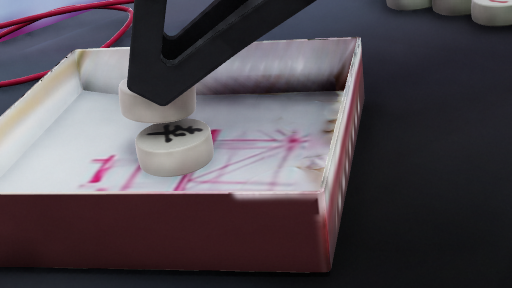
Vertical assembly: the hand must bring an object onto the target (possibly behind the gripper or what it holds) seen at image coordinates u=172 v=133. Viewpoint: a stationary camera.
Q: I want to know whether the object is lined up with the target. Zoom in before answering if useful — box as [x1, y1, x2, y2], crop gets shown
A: [120, 50, 290, 220]
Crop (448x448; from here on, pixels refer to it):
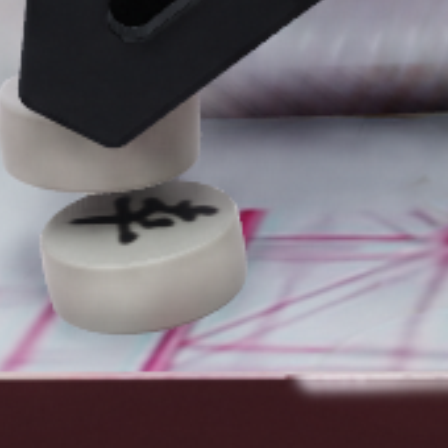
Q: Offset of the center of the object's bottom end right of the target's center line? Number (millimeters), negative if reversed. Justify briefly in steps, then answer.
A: Bottom at (101, 160), target at (138, 219)
Gap along the axis ≈ 5.9 mm
Pushed straight on, it lands at (108, 200)
Its miss has a component of 25.4 px left
Scale that way ≈ 7.55 px/mm
Offset = 25.4 / 7.55 = 3.4 mm
So: -3.4
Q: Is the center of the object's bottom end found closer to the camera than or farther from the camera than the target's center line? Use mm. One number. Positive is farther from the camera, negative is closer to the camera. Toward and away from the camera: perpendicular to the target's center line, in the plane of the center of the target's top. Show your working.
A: Bottom at (101, 160), target at (138, 219)
Gap along the axis ≈ 5.9 mm
Pushed straight on, it lands at (108, 200)
Its miss has a component of 23.8 px farther from the camera
Scale that way ≈ 3.04 px/mm
Offset = 23.8 / 3.04 = 7.8 mm
So: 7.8
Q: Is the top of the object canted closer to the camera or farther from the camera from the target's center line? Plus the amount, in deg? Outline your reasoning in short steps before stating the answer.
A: If it were straight, the object would be seen about 67° from end-on
It's seen about 70° from end-on
Its top leans 70 - 67 = 3° farther from the camera, so its bottom points closer to the camera
So: Farther, 3°
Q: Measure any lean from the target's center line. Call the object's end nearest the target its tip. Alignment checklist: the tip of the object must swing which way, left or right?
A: right
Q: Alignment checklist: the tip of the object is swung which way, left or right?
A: left
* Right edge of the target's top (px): (237, 202)
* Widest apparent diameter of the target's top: 200 px
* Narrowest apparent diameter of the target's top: 82 px
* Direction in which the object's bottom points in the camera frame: [0.01, 0.92, 0.38]
